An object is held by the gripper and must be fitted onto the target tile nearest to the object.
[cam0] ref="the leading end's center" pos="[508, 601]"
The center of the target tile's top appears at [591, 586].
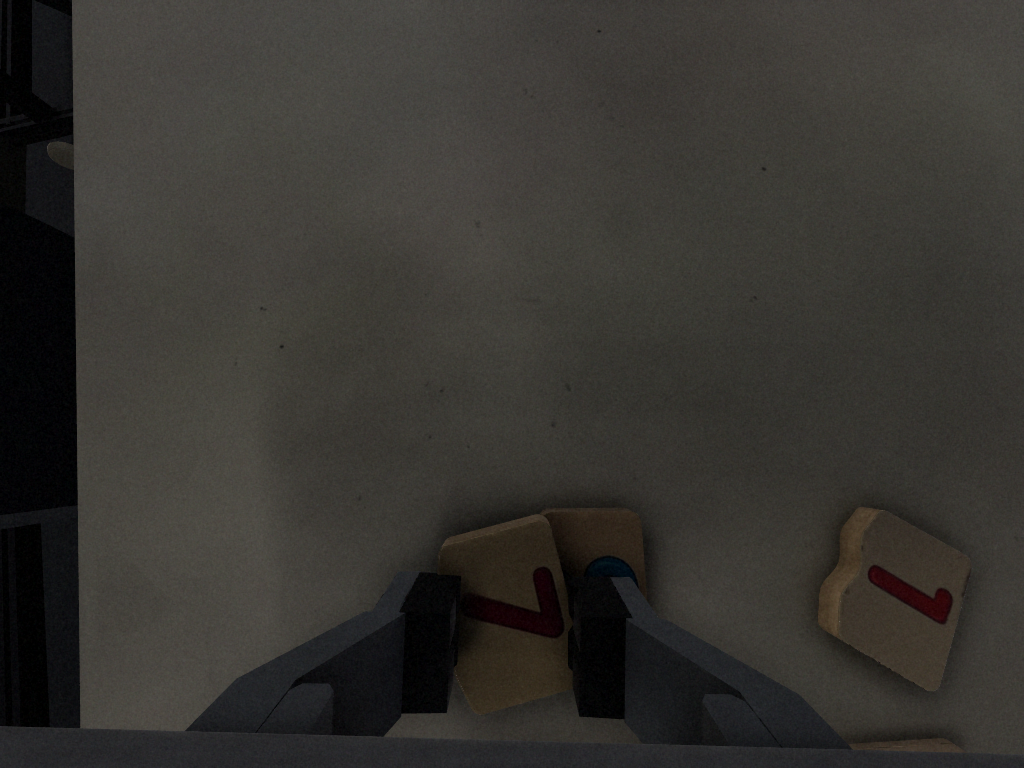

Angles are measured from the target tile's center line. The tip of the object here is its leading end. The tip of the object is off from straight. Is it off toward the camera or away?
toward

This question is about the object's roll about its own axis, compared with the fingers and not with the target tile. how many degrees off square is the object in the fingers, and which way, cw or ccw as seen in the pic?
15.9° ccw

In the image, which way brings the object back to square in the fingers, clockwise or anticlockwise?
clockwise

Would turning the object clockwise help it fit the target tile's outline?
Yes.

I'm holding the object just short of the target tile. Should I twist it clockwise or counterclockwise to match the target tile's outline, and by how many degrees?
Clockwise, 13.9 degrees.

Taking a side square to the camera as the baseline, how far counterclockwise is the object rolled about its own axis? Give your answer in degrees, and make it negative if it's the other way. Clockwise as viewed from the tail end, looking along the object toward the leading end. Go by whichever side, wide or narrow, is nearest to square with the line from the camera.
15.2
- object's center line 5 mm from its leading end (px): [507, 613]
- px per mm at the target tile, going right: 3.9
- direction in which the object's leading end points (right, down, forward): [0.00, 0.12, 0.99]
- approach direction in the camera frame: [-0.02, 0.19, 0.98]
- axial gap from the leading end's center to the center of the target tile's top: 4.2 mm
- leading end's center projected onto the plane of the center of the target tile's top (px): [507, 594]
